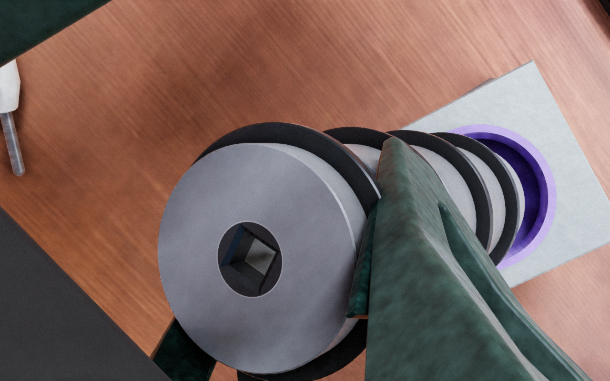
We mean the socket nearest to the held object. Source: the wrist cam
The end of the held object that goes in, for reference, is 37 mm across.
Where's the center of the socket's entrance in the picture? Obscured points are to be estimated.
(479,198)

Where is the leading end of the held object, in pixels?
(465,203)

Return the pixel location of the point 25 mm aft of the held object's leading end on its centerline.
(442,208)

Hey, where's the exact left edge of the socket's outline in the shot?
(412,198)

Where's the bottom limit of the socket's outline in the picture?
(479,264)

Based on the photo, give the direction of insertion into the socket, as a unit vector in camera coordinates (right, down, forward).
[0.22, 0.01, 0.98]

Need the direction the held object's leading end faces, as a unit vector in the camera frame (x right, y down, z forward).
[0.46, -0.05, 0.89]

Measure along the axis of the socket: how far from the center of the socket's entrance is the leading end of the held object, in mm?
Can't tell exactly when looking along the axis: probably 0 to 17 mm. A side view would settle it.

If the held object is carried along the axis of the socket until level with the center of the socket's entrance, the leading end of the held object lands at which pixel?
(465,202)

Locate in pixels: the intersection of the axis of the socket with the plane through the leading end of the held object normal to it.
(479,198)

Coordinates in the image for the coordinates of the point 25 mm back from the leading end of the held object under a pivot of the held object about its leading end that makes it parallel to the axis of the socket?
(465,203)

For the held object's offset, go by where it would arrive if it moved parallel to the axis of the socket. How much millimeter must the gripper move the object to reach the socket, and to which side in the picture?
4.3 mm to the right

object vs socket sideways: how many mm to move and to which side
4.3 mm, right

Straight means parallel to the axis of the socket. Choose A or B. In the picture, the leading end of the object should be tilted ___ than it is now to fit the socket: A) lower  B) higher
A

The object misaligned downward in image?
Yes

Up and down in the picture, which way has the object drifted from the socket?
Down

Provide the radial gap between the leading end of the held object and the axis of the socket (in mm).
4.6
